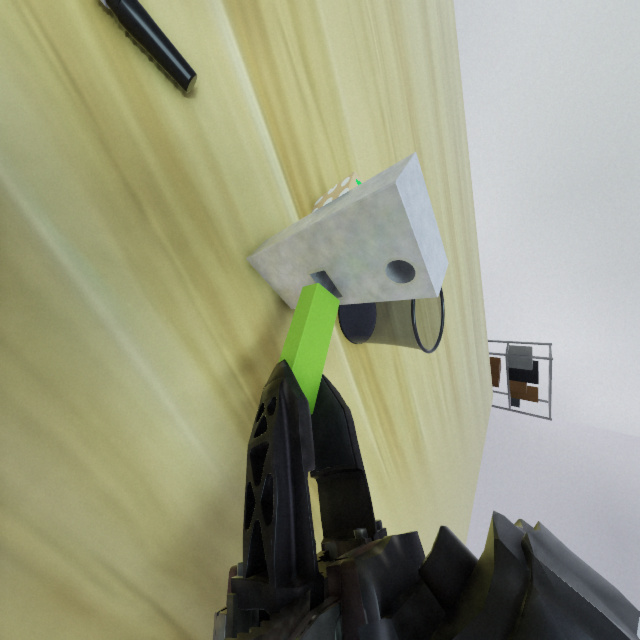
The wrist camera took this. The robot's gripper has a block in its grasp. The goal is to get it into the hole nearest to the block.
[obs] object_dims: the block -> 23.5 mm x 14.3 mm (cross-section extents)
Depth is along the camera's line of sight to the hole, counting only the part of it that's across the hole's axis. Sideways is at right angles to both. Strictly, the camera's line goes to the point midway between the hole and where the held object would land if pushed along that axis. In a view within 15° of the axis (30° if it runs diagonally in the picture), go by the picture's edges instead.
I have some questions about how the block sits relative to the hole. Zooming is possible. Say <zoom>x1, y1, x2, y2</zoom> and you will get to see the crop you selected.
<zoom>210, 220, 410, 420</zoom>
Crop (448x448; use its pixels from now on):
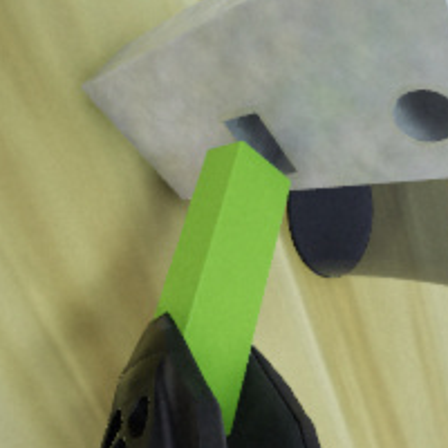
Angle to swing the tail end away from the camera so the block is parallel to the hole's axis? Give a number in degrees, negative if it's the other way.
-5
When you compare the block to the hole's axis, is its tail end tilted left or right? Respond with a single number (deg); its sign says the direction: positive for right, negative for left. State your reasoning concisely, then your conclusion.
Leading end at [250, 164]
50 mm back along its center line: [204, 330]
If it were straight, that would be at [155, 304]
The difference has a component of 55.8 px right
At about 3.93 px/mm, that's 55.8 / 3.93 = 14.2 mm
Its tail end leans asin(14.2 / 50) = 16° that way, so its leading end points left
Final answer: 16
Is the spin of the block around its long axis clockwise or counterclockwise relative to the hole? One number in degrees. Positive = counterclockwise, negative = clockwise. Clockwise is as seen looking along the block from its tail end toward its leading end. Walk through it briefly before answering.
Across its leading end, its midline runs from [224, 143] to [274, 183]
Matched to the hole, that would run from [223, 143] to [274, 183]
So it's rolled about 1° clockwise
Final answer: -1
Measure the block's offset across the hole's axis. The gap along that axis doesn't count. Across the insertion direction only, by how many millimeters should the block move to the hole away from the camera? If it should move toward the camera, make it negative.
+4.5 mm
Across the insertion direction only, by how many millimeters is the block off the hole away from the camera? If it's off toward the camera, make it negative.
-4.5 mm
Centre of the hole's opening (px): [260, 147]
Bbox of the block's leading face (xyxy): [207, 138, 292, 186]
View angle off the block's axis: 63°
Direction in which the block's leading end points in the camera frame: [0.24, -0.91, 0.35]
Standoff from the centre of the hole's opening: 10.5 mm
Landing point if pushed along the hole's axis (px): [266, 140]
